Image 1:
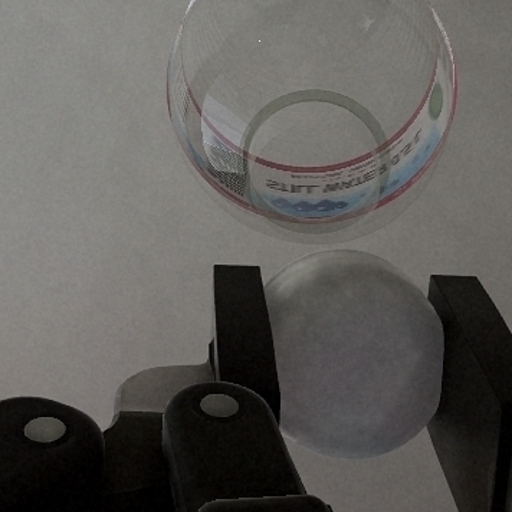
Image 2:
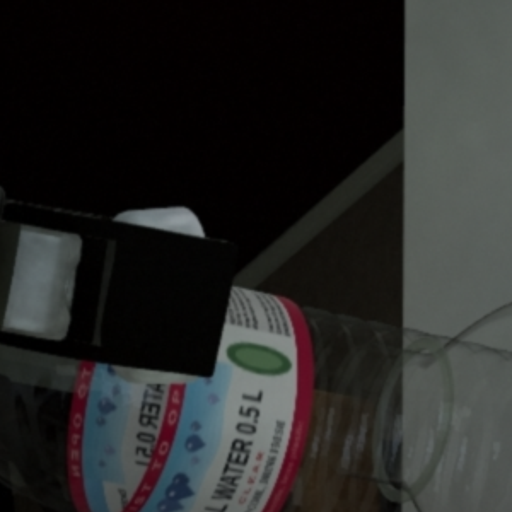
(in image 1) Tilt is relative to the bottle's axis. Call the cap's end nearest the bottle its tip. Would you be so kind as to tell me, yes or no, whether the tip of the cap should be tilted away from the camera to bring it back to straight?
No

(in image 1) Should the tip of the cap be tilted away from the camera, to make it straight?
No

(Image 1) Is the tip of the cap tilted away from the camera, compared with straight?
Yes

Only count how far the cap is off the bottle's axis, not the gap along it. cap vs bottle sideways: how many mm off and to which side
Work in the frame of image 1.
2.2 mm, right

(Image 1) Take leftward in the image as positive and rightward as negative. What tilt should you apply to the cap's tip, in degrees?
-6.4°

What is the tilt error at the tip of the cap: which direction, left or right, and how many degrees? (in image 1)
Left, 6.4°

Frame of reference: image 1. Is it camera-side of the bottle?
No.

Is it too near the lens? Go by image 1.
No

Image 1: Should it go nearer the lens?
Yes
